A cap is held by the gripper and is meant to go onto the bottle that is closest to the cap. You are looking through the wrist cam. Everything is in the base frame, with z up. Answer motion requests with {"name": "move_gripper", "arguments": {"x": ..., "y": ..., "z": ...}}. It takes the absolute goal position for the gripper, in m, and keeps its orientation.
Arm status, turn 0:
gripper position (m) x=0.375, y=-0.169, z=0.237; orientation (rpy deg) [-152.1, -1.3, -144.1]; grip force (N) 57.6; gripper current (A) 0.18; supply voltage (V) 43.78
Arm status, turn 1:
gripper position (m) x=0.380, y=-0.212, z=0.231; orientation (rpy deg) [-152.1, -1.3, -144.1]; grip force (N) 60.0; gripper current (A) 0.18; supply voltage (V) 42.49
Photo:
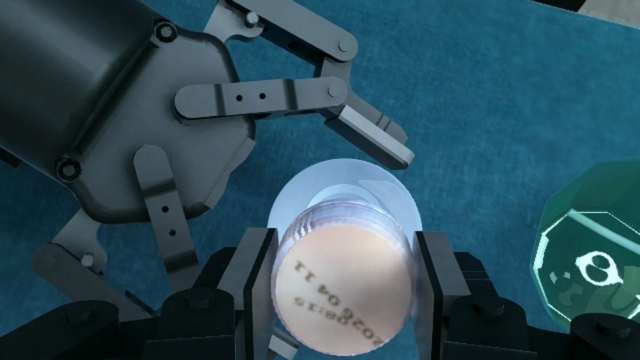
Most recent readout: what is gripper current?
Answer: 0.18 A
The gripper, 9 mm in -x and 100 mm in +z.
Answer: {"name": "move_gripper", "arguments": {"x": 0.371, "y": -0.212, "z": 0.331}}
